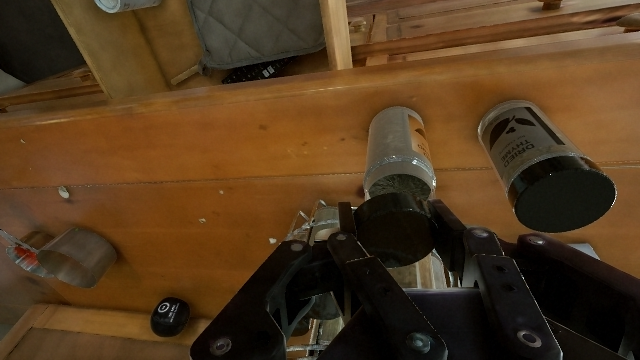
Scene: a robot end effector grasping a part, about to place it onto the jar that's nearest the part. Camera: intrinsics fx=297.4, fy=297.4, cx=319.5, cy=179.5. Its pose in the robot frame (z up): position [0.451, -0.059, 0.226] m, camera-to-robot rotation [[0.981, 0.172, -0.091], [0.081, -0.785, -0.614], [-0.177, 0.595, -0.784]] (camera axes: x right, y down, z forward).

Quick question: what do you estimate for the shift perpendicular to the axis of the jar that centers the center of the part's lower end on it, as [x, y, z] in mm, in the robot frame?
[4.8, 2.2, 0.0]
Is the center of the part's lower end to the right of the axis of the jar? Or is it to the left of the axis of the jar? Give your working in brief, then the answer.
Leading end at [390, 223], jar at [399, 199]
Gap along the axis ≈ 18.8 mm
Pushed straight on, it lands at [390, 201]
Its miss has a component of 9.1 px to the left
Scale that way ≈ 1.76 px/mm
Offset = 9.1 / 1.76 = 5.2 mm
=> left
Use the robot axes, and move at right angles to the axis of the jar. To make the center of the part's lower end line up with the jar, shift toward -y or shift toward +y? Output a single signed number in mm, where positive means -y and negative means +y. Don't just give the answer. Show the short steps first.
Move to the right ≈ 5.2 mm, along [0.97, 0.25, 0.00]
Move away from the viewer ≈ -0.9 mm, along [0.25, -0.97, 0.00]
y: 5.2 × 0.25 + -0.9 × -0.97 = 2.2 mm
=> -2.2
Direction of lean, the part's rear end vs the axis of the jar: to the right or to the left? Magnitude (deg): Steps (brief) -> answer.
Leading end at [390, 223]
10 mm back along its center line: [393, 237]
If it were straight, that would be at [390, 237]
The difference has a component of 3.3 px to the right
At about 2.01 px/mm, that's 3.3 / 2.01 = 1.6 mm
Its rear end leans asin(1.6 / 10) = 9° that way, so its leading end points to the left
=> right, 9°
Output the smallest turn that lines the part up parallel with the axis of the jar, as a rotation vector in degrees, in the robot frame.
[2, -9, 0]
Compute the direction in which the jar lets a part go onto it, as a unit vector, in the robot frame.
[0.00, 0.00, -1.00]
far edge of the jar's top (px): [399, 224]
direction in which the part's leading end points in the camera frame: [0.01, -0.59, 0.81]
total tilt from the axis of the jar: 10°
